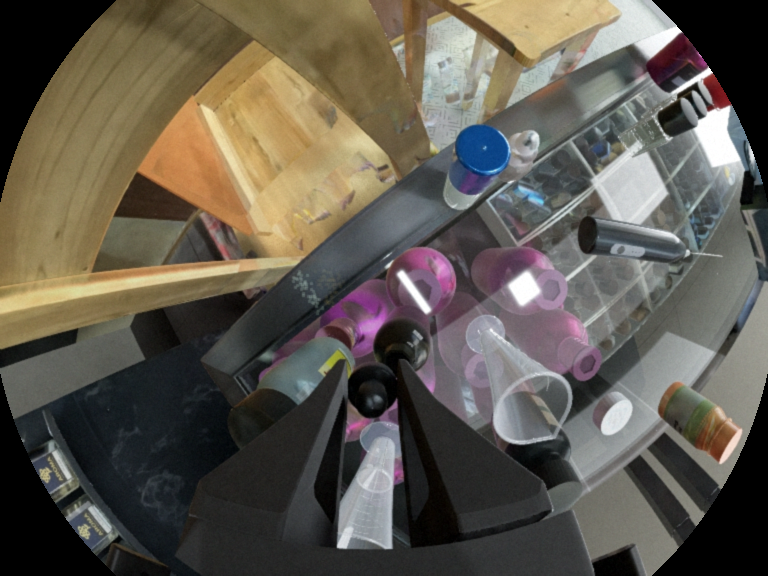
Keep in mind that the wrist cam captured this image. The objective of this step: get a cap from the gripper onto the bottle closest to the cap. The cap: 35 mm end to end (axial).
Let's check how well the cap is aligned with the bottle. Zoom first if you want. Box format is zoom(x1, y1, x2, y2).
zoom(300, 310, 440, 450)
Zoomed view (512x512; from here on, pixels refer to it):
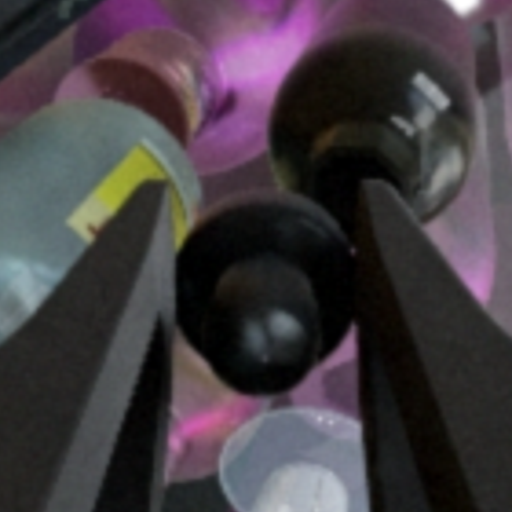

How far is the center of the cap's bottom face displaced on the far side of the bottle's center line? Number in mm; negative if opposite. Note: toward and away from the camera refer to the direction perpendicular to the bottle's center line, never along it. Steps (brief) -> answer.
Leading end at (265, 270), bottle at (353, 198)
Gap along the axis ≈ 19.9 mm
Pushed straight on, it lands at (293, 208)
Its miss has a component of 29.4 px further from the camera
Scale that way ≈ 6.26 px/mm
Offset = 29.4 / 6.26 = 4.7 mm
=> 4.7

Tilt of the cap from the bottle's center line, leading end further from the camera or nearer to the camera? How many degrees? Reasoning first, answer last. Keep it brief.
If it were straight, the cap would be seen about 30° from end-on
It's seen about 14° from end-on
Its tail end leans 30 - 14 = 16° nearer to the camera, so its leading end points further from the camera
=> 16 degrees further
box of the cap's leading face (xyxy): [179, 186, 352, 351]
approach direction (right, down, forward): [0.16, -0.13, 0.98]
